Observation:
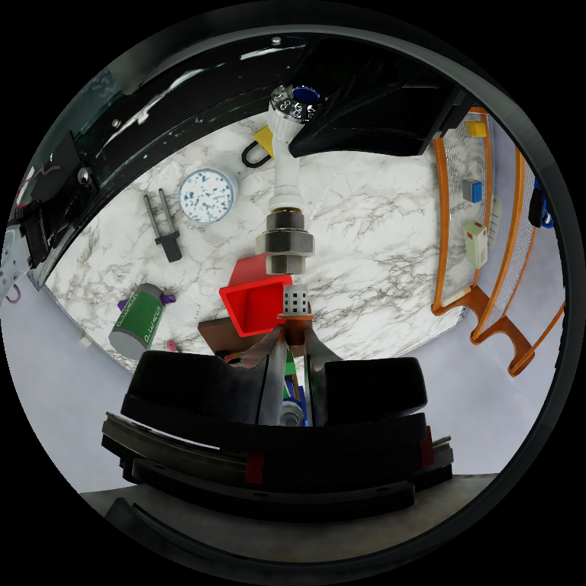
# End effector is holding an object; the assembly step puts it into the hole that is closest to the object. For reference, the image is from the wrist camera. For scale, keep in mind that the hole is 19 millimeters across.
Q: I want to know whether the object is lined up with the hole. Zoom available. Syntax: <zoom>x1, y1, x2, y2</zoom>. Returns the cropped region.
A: <zoom>230, 250, 340, 360</zoom>
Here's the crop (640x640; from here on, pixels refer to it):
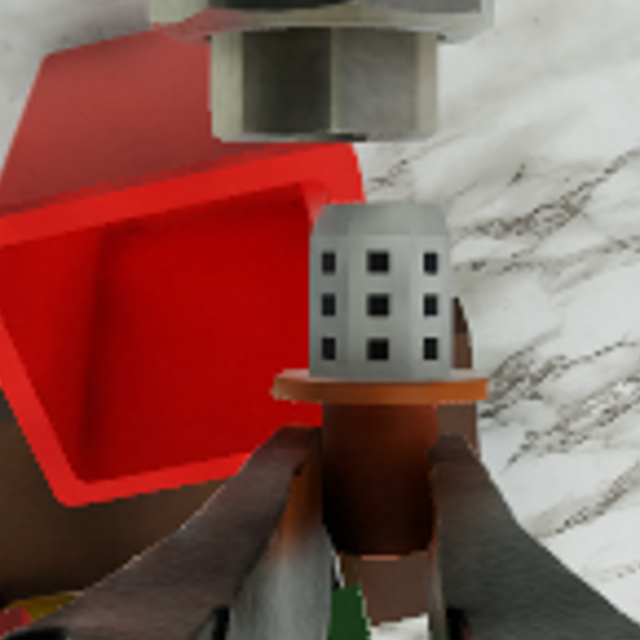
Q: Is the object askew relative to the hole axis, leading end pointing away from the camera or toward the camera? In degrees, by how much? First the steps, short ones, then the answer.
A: If it were straight, the object would be seen about 93° from end-on
It's seen about 86° from end-on
Its tail end leans 93 - 86 = 7° toward the camera, so its leading end points away from the camera
Answer: away, 7°
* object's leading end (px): x=381, y=205
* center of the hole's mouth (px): x=326, y=141
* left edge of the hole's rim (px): x=247, y=142
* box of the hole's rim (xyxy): [247, 140, 403, 142]
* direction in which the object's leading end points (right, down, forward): [0.00, -1.00, 0.03]
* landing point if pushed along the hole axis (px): x=381, y=140
